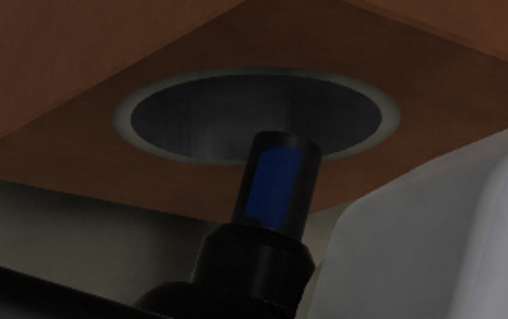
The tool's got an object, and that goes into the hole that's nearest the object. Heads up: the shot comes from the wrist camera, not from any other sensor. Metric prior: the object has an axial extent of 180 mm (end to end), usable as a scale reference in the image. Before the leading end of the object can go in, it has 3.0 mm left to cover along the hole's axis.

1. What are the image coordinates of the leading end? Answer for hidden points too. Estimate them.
(289, 143)
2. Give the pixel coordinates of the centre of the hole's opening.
(255, 123)
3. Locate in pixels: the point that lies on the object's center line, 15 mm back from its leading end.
(262, 242)
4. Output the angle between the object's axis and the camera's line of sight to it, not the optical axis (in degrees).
73
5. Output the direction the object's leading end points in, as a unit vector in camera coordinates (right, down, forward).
[0.26, -0.92, 0.28]
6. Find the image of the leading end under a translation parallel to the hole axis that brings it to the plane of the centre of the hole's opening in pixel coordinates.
(288, 123)
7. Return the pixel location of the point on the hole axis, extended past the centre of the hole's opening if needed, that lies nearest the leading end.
(256, 142)
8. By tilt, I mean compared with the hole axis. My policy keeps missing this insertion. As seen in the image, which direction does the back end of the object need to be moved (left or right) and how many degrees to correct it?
Right, 15 degrees
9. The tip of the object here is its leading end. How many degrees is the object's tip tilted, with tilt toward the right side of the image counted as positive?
15°
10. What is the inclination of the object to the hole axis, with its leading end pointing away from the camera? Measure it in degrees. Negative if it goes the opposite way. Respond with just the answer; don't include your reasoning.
-2
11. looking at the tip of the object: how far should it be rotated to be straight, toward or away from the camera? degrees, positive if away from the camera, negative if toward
+2°
